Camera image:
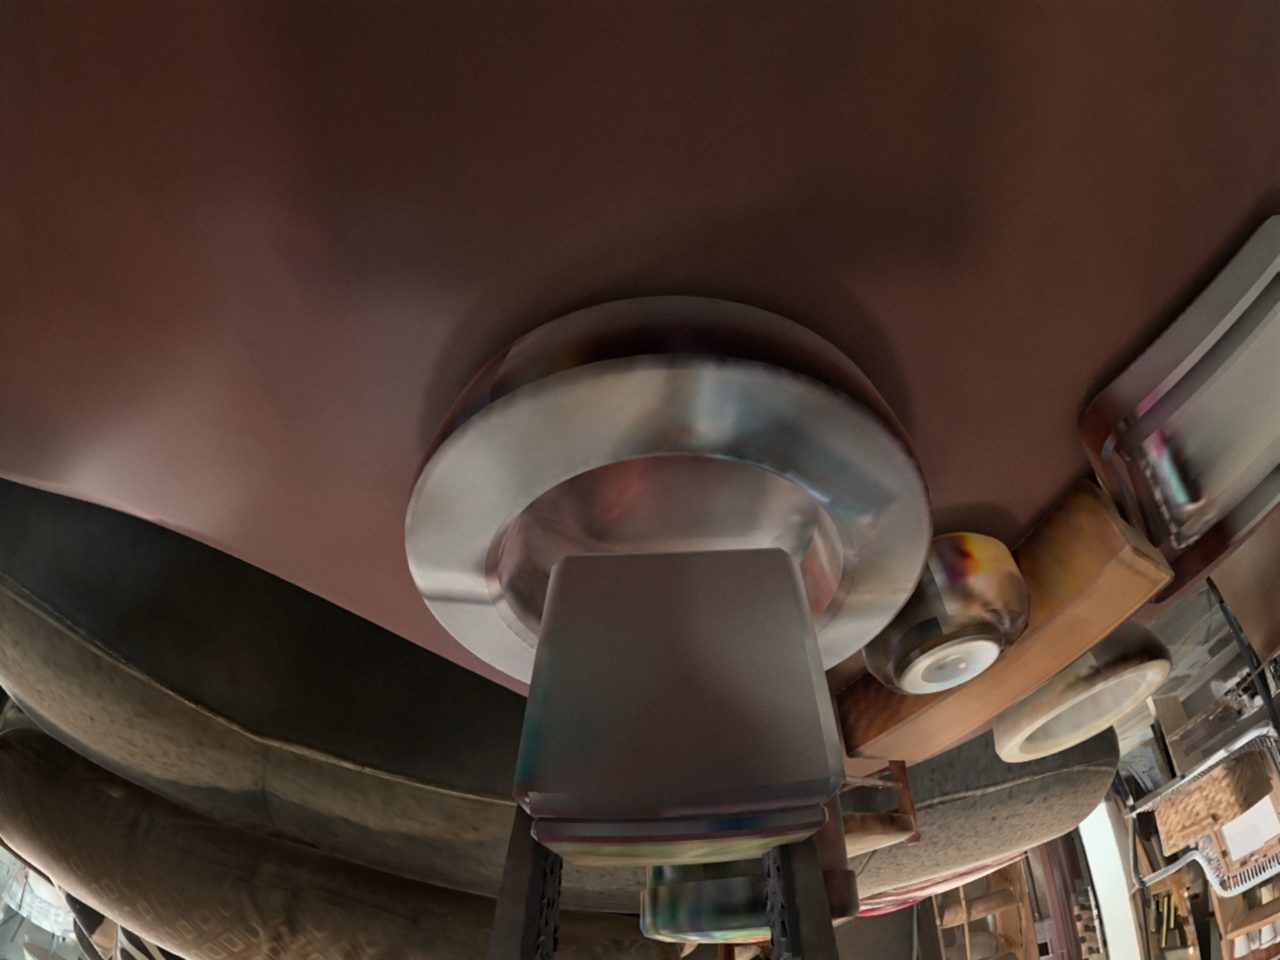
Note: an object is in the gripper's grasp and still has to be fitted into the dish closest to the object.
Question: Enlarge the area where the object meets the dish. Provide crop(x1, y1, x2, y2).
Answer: crop(360, 260, 1060, 960)
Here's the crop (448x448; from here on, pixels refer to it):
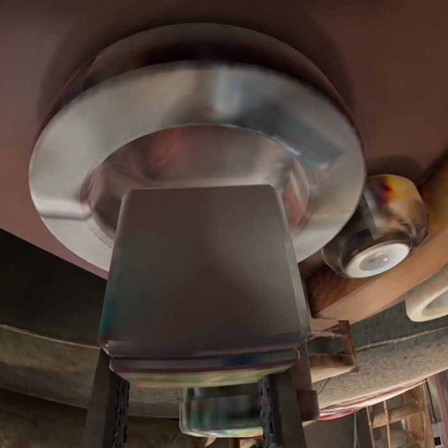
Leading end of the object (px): (199, 227)
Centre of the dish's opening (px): (199, 217)
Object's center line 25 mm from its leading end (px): (202, 283)
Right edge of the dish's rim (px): (313, 210)
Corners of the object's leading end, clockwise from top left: (128, 185), (269, 178), (250, 255), (149, 260)
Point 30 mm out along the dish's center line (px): (201, 275)
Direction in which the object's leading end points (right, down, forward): [-0.02, -0.72, 0.70]
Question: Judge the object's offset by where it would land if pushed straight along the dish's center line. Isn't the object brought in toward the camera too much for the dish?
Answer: Yes
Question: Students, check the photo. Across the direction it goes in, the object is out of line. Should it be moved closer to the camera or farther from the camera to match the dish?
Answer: Farther
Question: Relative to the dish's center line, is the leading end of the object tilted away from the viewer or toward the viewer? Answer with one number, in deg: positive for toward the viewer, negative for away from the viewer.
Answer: 4.5
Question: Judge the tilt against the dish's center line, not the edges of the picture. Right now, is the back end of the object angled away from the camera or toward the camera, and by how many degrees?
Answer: Away from the camera, 4.5 degrees
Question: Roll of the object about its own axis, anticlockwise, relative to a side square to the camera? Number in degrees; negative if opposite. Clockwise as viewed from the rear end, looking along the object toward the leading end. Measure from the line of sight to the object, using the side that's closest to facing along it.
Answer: -1.2
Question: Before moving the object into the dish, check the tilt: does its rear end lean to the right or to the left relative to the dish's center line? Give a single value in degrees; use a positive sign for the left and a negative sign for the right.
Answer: -1.3
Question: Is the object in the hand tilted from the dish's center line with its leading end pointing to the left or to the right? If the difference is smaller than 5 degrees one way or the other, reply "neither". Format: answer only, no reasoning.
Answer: neither
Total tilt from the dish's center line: 4.7 degrees
